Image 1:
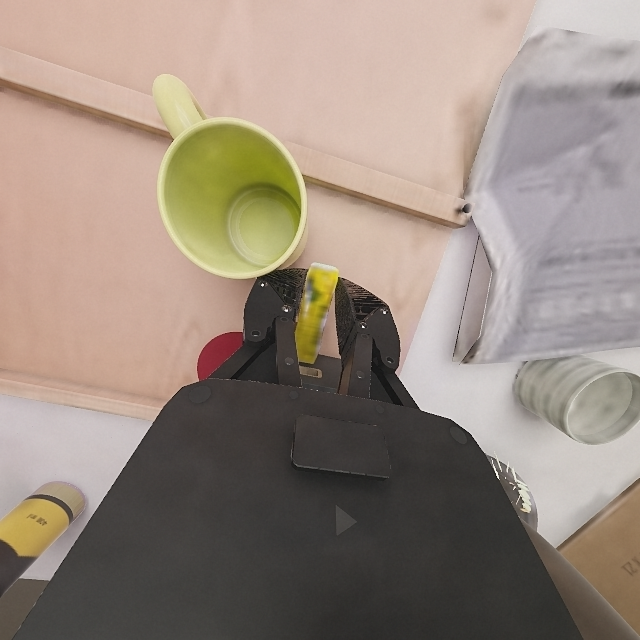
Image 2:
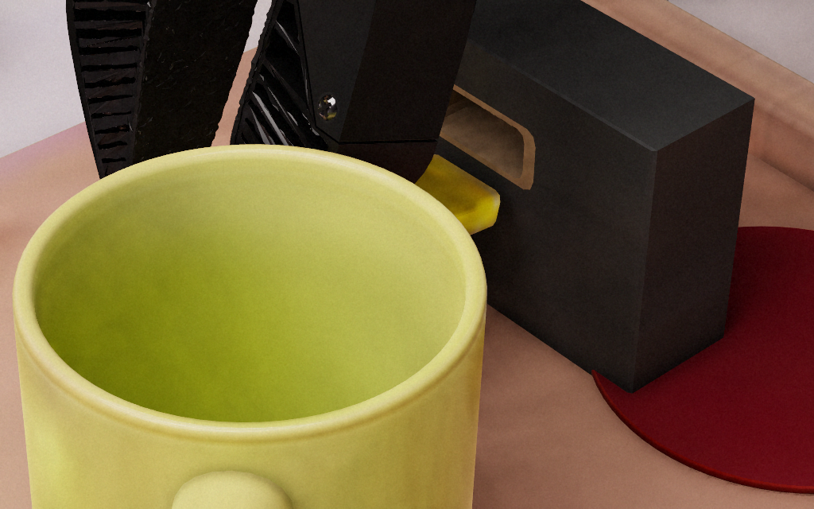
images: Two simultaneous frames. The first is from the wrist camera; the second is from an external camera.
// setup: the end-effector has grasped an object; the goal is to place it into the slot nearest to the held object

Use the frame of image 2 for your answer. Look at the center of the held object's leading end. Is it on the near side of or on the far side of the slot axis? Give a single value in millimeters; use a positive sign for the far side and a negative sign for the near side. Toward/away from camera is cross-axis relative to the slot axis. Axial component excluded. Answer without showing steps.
9

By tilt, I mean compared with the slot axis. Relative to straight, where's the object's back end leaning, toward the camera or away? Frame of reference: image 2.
It's leaning toward the camera.

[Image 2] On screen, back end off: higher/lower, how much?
Higher, 10°

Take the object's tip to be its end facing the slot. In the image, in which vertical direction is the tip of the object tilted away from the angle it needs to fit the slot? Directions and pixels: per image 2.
Down

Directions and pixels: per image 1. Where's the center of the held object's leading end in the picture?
(302, 359)

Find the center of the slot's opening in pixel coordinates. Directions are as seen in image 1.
(302, 370)

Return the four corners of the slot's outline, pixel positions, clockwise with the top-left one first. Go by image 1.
(286, 363), (317, 369), (318, 376), (285, 370)

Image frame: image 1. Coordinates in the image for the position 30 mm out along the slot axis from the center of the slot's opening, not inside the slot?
(309, 338)

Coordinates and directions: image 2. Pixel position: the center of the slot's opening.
(477, 129)

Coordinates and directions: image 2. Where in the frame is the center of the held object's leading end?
(466, 189)

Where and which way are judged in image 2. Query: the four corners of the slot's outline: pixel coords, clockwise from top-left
(432, 76), (525, 133), (521, 182), (431, 125)

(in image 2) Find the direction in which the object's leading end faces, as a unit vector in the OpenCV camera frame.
[0.70, -0.18, 0.69]

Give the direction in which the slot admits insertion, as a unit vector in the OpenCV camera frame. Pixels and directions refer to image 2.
[0.74, -0.39, 0.54]

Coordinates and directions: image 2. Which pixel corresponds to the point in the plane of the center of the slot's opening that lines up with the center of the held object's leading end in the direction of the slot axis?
(477, 183)

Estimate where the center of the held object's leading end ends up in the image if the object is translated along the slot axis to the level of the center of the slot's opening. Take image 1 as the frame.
(301, 363)

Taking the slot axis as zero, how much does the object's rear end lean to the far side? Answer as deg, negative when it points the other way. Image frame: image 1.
-15

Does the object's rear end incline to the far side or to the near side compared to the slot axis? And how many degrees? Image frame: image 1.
near side, 15°
